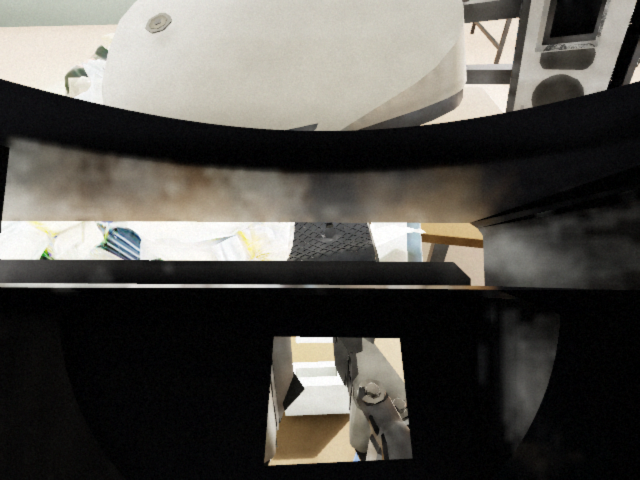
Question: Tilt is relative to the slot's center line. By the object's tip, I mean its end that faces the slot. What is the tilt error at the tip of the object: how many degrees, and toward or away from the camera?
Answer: 14.2° toward the camera
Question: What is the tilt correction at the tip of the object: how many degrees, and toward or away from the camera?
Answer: 14.2° away from the camera
